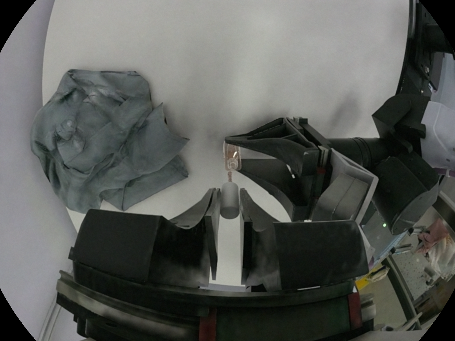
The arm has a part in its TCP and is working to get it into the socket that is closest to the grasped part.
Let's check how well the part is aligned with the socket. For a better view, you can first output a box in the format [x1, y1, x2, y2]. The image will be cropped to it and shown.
[190, 110, 290, 210]
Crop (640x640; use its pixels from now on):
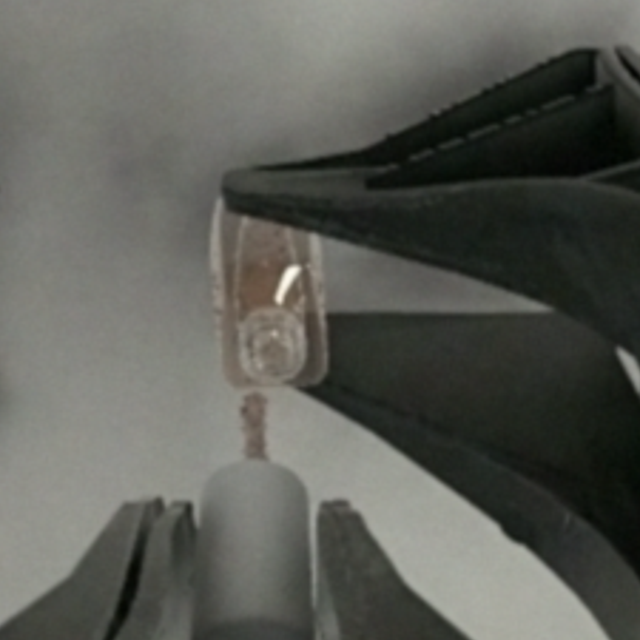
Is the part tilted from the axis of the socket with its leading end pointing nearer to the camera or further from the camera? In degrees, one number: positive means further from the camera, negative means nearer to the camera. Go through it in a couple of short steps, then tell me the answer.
Leading end at (254, 399)
50 mm back along its center line: (252, 638)
If it were straight, that would be at (254, 618)
The difference has a component of 19.6 px further from the camera
At about 6.34 px/mm, that's 19.6 / 6.34 = 3.1 mm
Its back end leans asin(3.1 / 50) = 4° that way, so its leading end points nearer to the camera
Final answer: -4
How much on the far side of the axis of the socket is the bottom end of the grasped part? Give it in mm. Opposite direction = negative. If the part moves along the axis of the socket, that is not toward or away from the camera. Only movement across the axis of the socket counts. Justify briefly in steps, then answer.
Leading end at (254, 399), socket at (272, 357)
Gap along the axis ≈ 21.0 mm
Pushed straight in, it lands at (254, 336)
Its miss has a component of 21.4 px nearer to the camera
Scale that way ≈ 5.22 px/mm
Offset = 21.4 / 5.22 = 4.1 mm
Final answer: -4.1
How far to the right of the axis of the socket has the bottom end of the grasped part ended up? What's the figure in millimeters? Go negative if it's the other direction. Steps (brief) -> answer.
Leading end at (254, 399), socket at (272, 357)
Gap along the axis ≈ 21.0 mm
Pushed straight in, it lands at (254, 336)
Its miss has a component of 17.9 px to the left
Scale that way ≈ 5.9 px/mm
Offset = 17.9 / 5.9 = 3.0 mm
Final answer: -3.0
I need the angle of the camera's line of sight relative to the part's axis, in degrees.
34°
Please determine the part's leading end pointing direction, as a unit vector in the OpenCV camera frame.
[0.02, -0.55, 0.84]
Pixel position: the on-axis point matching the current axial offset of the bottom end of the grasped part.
(274, 422)
